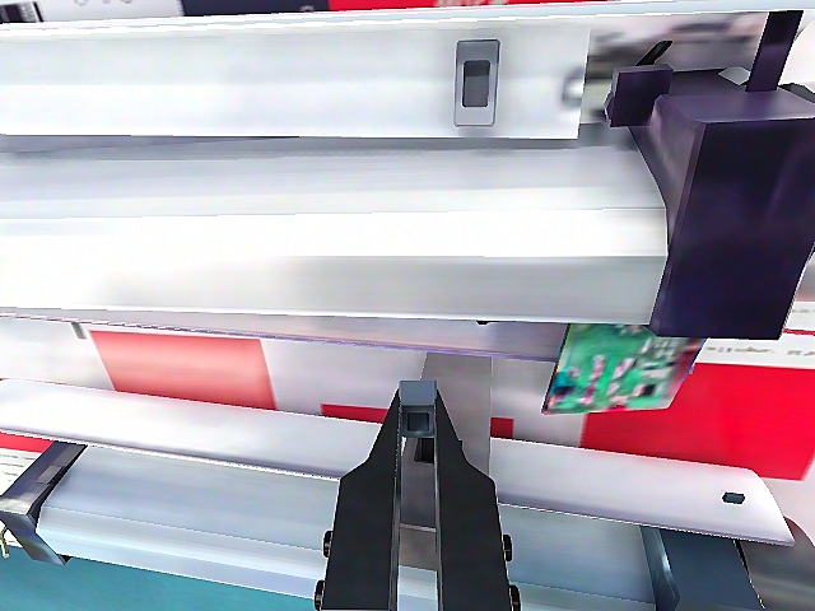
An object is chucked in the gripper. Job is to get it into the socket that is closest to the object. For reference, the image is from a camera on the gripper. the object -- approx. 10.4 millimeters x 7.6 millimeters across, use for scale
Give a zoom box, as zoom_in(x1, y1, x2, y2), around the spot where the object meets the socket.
zoom_in(330, 350, 500, 520)
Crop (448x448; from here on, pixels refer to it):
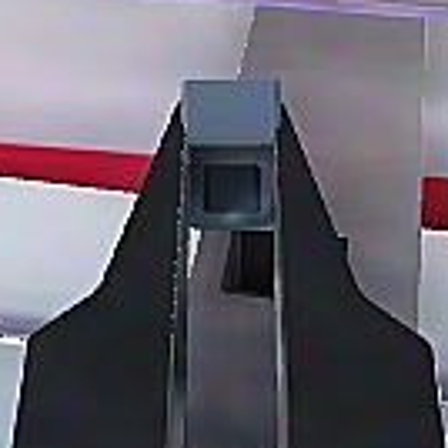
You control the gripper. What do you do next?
Swing the object's rear end 19° away from the camera, pivoting on its leading end. Twist it 9° clockwise, as seen from its rear end. Shift the object 6.3 mm right and 1.0 mm away from the camera. Then slide it straight in.
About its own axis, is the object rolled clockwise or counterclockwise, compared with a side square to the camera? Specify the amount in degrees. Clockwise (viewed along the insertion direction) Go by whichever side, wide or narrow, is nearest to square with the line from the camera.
1° clockwise
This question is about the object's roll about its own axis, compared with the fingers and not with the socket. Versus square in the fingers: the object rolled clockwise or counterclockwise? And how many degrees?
0°
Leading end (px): [232, 201]
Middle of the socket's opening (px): [285, 264]
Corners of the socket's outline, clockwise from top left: [240, 229], [340, 241], [333, 302], [228, 288]
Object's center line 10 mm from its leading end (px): [231, 157]
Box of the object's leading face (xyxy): [187, 171, 278, 232]
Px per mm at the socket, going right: 8.3
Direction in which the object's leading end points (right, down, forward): [0.03, 0.68, 0.74]
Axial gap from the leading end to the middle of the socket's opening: 10.9 mm
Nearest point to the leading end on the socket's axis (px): [287, 196]
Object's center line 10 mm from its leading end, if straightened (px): [232, 134]
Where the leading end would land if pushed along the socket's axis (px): [232, 269]
